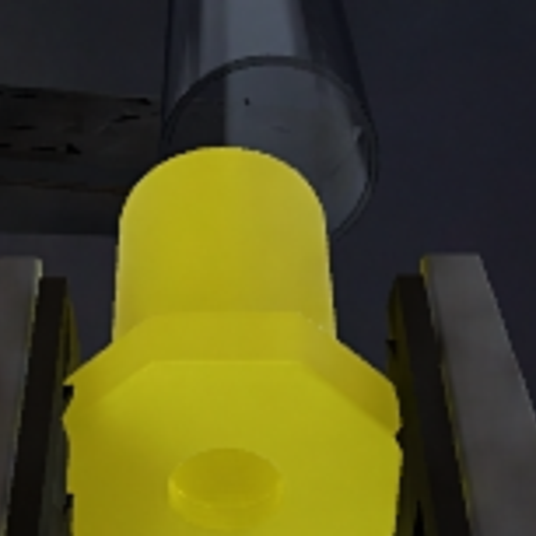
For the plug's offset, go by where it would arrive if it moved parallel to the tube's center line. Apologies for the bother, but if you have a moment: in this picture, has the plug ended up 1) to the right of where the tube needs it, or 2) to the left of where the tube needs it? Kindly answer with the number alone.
2
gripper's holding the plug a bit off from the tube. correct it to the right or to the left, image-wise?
to the right
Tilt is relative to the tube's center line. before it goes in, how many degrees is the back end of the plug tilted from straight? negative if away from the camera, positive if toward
-17°
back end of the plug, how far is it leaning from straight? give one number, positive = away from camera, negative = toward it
+17°
